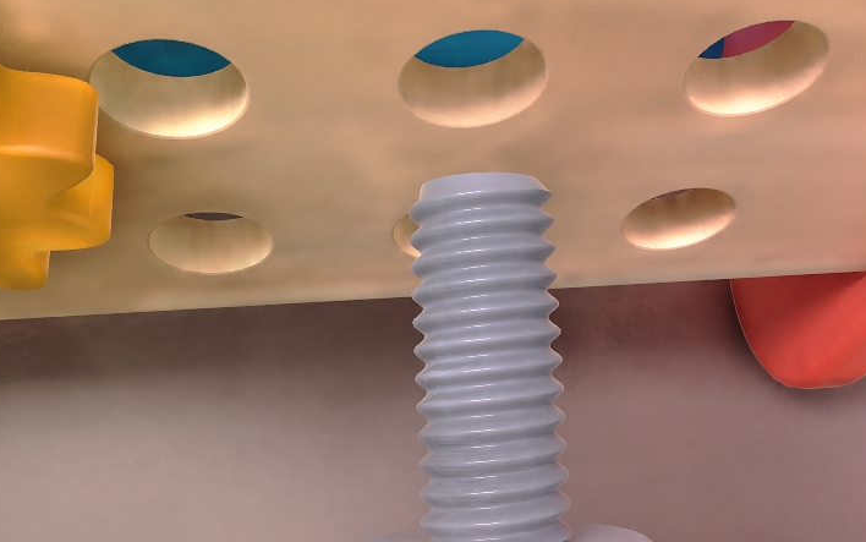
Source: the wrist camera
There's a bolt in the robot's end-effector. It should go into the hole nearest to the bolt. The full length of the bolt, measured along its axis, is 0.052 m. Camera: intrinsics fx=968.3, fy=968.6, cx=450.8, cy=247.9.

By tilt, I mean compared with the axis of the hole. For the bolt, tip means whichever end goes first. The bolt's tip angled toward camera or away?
toward
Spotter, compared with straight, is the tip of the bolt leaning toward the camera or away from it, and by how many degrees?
Toward the camera, 23°
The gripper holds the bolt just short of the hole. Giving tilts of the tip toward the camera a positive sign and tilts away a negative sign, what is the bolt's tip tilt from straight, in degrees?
+23°
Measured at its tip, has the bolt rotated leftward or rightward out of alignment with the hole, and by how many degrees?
Rightward, 5°
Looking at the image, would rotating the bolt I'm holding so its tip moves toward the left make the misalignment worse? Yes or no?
No
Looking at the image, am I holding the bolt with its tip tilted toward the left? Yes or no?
No
